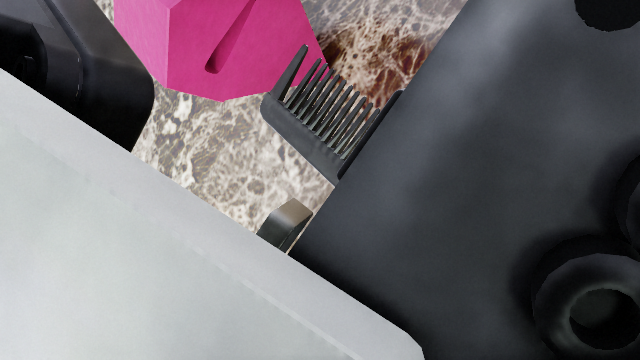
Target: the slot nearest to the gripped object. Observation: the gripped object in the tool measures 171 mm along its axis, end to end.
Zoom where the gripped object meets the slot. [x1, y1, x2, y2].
[120, 0, 380, 260]
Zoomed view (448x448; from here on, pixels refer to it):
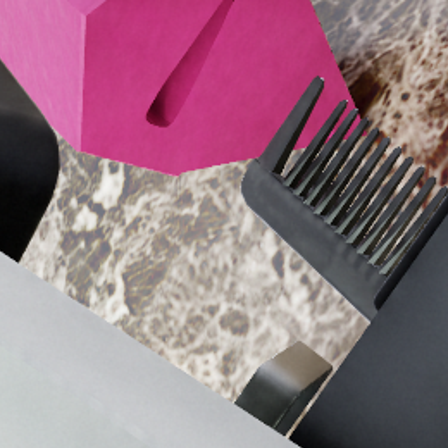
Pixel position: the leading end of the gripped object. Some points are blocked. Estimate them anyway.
(277, 134)
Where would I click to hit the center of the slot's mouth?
(192, 61)
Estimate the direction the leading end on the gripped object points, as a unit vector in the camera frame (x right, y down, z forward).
[-0.66, -0.63, 0.41]
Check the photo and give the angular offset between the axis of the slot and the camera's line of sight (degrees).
48°
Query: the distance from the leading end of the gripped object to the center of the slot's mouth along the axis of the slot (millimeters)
28.9 mm
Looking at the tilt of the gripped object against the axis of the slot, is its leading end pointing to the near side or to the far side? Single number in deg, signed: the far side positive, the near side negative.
-1
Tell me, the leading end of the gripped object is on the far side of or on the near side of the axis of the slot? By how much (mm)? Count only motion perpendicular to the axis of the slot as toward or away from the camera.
Near side, 4.5 mm
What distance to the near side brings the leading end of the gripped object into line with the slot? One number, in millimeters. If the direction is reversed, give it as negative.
-4.5
